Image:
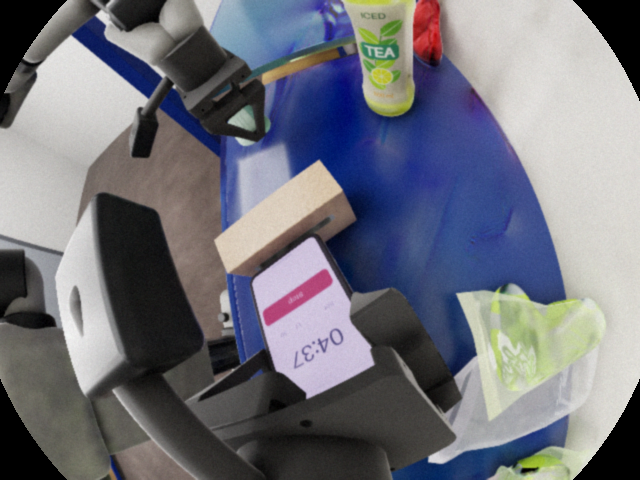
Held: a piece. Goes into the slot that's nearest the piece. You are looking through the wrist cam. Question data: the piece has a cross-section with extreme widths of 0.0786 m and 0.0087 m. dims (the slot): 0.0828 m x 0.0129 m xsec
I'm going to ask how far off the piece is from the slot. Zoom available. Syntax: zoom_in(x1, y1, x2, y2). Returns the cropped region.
zoom_in(130, 120, 410, 400)
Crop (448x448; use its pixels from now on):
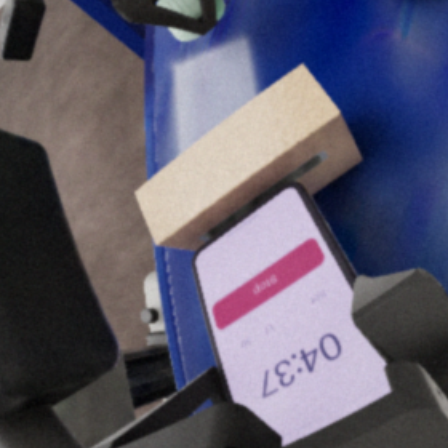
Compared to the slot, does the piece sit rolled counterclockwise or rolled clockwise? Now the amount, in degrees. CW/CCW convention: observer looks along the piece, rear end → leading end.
0°
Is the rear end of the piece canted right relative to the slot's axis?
No
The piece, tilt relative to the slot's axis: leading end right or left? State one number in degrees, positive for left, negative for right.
-5
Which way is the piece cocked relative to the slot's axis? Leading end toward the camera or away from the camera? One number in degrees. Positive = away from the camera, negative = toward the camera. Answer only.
24
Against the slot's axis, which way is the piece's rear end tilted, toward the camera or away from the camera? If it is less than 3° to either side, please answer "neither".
Toward
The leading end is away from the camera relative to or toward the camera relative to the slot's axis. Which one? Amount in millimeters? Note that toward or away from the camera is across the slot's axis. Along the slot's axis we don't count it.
Can't tell exactly from this view: somewhere between 7.0 mm toward and 4.0 mm away. A closer look or another angle would help.
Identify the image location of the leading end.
(243,219)
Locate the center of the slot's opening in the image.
(261,198)
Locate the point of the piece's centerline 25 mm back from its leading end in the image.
(255,251)
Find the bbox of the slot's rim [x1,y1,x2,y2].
[201, 153, 323, 238]
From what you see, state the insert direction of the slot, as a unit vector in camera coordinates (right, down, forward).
[-0.50, -0.80, 0.33]
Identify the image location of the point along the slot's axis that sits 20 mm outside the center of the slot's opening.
(278,227)
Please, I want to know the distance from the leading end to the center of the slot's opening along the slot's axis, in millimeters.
6.9
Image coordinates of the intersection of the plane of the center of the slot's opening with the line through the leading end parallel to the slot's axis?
(237,209)
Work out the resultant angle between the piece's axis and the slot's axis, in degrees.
25
